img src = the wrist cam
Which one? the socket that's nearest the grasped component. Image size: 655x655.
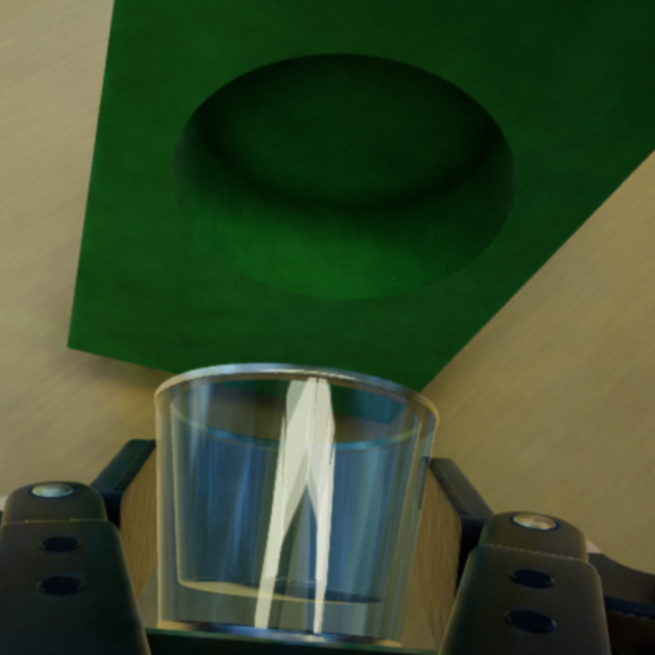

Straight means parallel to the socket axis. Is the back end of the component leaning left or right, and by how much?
Right, 1.6°

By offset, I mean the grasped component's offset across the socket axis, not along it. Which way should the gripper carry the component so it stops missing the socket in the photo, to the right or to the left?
It should carry it to the right.

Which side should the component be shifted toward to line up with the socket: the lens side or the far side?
the lens side

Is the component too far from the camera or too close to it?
Too far from the camera, by 29.2 mm.

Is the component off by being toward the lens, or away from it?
Away from the lens, 29.2 mm.

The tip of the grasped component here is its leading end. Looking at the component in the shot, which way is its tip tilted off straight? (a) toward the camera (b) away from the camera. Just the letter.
a

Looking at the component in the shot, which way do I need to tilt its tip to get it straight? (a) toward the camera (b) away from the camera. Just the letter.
b

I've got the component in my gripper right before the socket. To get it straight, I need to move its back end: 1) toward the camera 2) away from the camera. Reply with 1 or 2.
1
